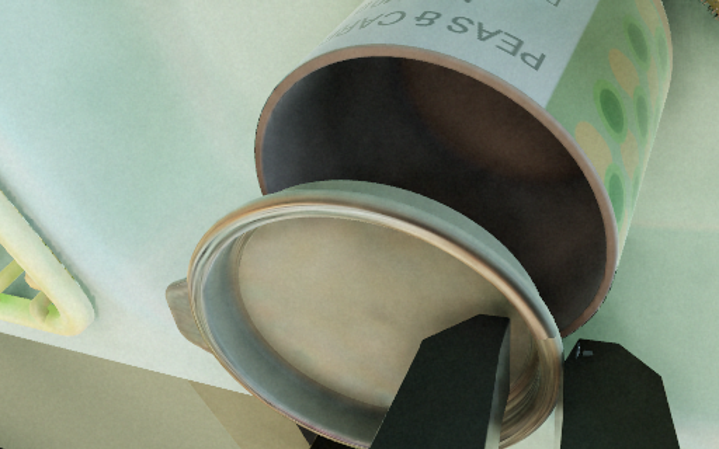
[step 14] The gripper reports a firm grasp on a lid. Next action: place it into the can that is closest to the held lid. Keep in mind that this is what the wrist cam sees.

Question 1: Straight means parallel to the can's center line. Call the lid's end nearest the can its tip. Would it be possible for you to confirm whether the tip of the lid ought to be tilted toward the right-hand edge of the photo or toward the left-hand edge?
It ought to be tilted toward the right-hand edge.
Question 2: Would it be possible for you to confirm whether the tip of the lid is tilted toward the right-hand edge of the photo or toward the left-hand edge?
It is tilted toward the left-hand edge.
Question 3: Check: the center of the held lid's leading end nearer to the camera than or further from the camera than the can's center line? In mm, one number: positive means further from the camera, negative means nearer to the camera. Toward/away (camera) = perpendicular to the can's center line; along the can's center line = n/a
16.7
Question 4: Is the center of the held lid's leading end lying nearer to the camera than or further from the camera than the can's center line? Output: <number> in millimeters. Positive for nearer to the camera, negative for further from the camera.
-16.7
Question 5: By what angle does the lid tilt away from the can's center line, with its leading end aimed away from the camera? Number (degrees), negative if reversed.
7
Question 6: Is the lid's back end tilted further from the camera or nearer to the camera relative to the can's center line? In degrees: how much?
7° nearer
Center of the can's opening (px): (419, 228)
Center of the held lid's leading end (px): (380, 315)
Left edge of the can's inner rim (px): (263, 136)
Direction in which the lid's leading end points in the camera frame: [0.26, -0.68, 0.69]
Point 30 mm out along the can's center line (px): (335, 370)
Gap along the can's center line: 7.7 mm
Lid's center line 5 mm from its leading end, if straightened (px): (368, 336)
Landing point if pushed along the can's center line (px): (398, 285)
